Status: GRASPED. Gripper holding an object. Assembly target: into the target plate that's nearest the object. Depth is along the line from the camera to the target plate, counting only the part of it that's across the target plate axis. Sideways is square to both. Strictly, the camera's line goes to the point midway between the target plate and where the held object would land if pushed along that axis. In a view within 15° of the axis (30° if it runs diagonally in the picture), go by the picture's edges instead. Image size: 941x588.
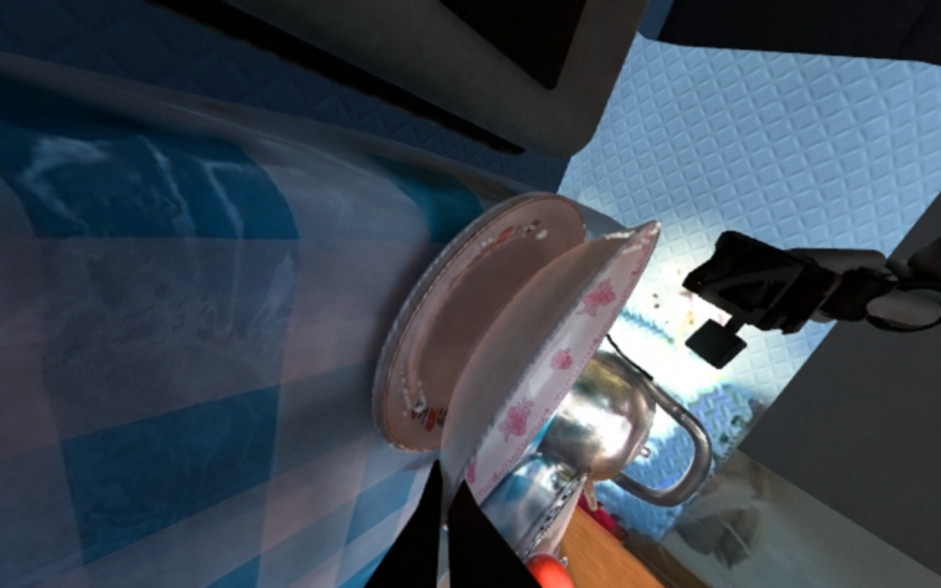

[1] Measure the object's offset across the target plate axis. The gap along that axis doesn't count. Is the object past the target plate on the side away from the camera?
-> No
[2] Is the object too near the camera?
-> Yes
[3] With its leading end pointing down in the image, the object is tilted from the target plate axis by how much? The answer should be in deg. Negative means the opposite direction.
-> -1
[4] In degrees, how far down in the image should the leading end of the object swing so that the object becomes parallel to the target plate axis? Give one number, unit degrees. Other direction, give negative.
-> 1
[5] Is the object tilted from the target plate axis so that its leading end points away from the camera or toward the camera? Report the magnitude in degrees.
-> 7° toward
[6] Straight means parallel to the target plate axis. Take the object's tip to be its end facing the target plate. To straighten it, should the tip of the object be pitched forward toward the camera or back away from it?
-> The tip should be pitched back away from the camera.
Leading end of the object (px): (512, 341)
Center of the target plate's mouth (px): (502, 338)
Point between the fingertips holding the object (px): (444, 469)
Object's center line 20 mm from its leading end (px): (540, 362)
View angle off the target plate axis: 66°
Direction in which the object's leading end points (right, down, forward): [-0.74, -0.51, 0.44]
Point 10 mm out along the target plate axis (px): (515, 347)
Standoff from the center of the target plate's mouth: 10 mm
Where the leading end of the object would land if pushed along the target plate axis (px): (498, 332)
